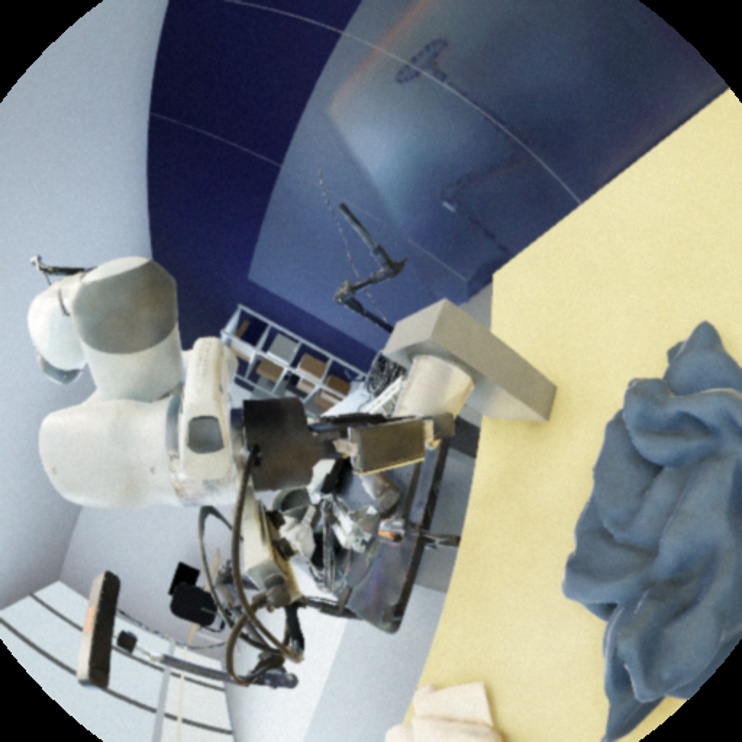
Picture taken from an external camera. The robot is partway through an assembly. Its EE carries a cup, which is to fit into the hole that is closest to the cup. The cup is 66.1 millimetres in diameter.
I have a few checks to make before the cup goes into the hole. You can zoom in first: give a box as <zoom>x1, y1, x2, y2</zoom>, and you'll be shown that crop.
<zoom>370, 250, 520, 400</zoom>
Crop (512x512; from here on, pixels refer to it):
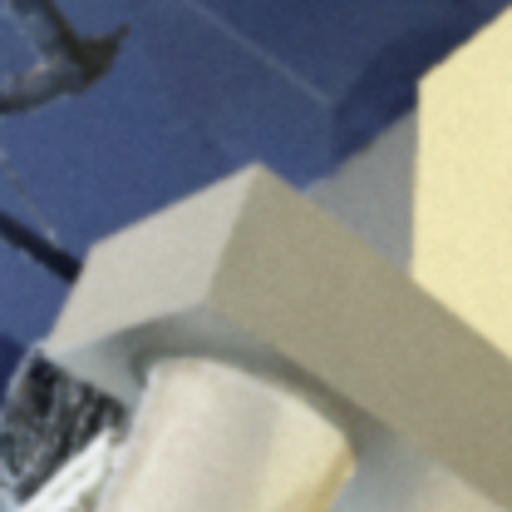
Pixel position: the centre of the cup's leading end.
[252, 422]
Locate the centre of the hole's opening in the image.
[244, 410]
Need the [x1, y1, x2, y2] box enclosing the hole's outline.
[140, 352, 349, 461]
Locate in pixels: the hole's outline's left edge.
[140, 368]
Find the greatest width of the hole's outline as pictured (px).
224 px
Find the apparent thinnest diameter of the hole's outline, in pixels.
73 px
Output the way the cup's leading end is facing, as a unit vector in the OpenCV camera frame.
[0.49, -0.83, 0.27]
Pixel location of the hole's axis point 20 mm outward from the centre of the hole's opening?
[220, 470]
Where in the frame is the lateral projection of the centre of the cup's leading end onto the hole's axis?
[237, 427]
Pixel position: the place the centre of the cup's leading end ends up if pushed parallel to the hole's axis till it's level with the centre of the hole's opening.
[259, 404]
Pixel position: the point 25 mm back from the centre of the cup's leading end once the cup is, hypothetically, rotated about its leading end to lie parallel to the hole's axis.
[221, 500]
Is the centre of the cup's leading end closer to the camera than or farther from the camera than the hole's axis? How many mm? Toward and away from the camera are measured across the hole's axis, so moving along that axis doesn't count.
Hard to tell from this view: somewhere between 15.0 mm closer and 4.0 mm farther. A closer look or another angle would help.
